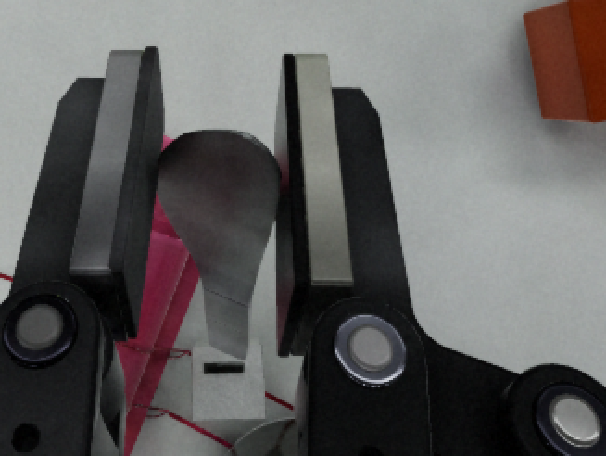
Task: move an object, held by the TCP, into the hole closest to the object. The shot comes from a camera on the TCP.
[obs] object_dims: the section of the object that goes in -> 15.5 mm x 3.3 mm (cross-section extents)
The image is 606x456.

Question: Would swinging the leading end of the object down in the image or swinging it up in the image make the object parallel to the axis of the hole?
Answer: up
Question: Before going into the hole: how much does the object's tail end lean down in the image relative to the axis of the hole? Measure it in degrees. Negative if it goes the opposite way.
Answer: -2
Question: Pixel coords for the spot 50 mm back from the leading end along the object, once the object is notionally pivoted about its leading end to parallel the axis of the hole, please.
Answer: [228, 336]
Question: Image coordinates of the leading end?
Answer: [228, 349]
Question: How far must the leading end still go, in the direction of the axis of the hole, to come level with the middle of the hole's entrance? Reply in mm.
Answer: Unclear from nearly end-on: roughly 0 to 27 mm. A side view would settle it.
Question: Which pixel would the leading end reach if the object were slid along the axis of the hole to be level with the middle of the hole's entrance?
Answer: [228, 353]
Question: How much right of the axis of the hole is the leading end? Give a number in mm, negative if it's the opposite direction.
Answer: 2
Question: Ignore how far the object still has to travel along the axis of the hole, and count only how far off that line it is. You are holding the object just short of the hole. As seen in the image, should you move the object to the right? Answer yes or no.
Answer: No
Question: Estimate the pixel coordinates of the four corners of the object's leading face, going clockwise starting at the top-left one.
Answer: [215, 339], [245, 352], [242, 360], [211, 347]
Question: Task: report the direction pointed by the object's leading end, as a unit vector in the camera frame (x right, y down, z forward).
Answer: [0.03, 0.46, 0.89]
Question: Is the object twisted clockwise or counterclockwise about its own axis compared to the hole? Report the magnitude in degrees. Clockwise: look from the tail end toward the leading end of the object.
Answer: clockwise, 25°
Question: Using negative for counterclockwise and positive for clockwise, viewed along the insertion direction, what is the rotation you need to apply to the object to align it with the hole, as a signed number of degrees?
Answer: -25°
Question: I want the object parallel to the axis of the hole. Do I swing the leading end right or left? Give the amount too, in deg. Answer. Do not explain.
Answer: left, 1°
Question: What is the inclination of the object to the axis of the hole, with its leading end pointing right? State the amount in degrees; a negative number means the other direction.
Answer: 1
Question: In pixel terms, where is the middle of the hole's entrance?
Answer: [223, 367]
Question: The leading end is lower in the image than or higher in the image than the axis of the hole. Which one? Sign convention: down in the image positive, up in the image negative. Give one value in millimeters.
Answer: -5
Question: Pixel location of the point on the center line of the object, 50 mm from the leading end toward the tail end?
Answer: [226, 330]
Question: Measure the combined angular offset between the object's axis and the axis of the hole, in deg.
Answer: 2°
